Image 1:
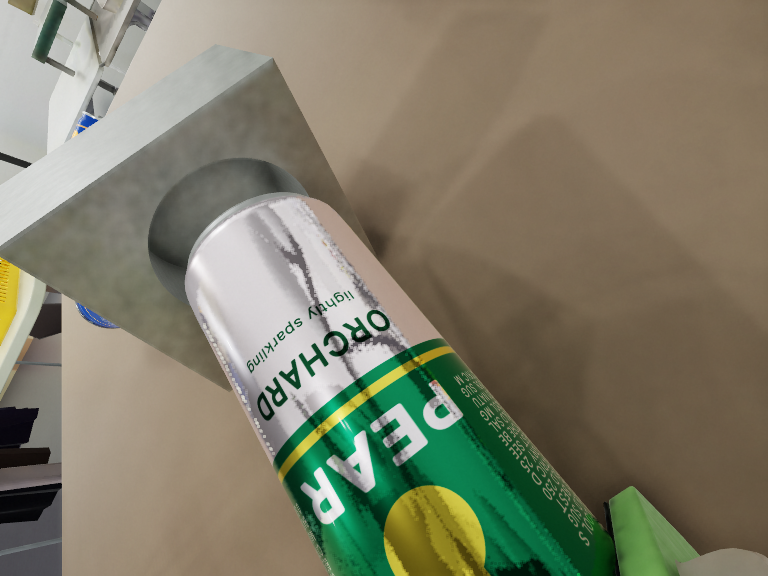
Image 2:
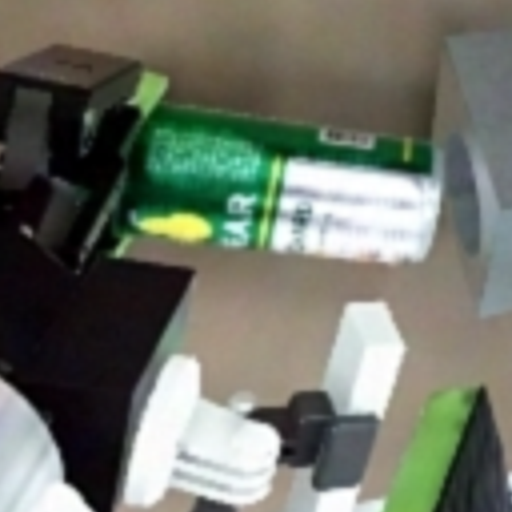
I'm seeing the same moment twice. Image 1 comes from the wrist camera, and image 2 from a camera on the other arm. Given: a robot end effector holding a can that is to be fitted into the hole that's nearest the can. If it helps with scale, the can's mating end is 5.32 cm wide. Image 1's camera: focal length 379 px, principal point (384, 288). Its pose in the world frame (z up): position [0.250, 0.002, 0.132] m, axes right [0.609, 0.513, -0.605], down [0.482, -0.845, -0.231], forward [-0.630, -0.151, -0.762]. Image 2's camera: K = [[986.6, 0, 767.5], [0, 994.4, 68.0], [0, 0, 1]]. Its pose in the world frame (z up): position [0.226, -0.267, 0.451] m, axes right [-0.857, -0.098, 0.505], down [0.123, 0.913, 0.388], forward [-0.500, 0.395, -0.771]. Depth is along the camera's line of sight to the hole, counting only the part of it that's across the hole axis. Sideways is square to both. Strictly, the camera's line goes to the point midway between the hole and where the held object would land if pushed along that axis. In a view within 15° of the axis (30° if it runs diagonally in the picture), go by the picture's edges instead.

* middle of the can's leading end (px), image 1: (264, 252)
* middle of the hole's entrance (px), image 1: (243, 242)
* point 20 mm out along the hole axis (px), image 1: (267, 268)
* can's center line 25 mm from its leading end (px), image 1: (301, 308)
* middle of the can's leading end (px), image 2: (432, 204)
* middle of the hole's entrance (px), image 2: (462, 194)
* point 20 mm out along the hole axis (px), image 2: (416, 202)
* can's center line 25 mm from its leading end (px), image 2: (372, 196)
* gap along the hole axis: 13 mm
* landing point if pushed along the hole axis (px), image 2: (462, 198)
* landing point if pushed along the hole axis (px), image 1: (248, 236)
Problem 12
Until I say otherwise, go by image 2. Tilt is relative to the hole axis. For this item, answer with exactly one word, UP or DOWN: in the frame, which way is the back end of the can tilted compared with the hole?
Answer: UP
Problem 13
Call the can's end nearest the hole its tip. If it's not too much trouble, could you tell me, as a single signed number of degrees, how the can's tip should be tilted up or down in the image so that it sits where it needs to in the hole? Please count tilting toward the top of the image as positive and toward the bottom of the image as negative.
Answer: +18°
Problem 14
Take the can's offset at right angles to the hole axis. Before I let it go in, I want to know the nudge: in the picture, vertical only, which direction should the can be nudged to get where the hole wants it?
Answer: Up
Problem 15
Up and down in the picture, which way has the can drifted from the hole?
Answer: Down
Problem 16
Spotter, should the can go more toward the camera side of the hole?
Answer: Yes
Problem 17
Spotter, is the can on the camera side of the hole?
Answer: No
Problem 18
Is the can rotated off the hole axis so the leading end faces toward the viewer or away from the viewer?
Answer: toward
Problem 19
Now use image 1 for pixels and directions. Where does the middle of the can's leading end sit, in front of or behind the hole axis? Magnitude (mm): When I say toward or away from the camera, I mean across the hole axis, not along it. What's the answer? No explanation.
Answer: 0 mm
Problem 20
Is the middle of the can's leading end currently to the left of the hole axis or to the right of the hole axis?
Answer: right
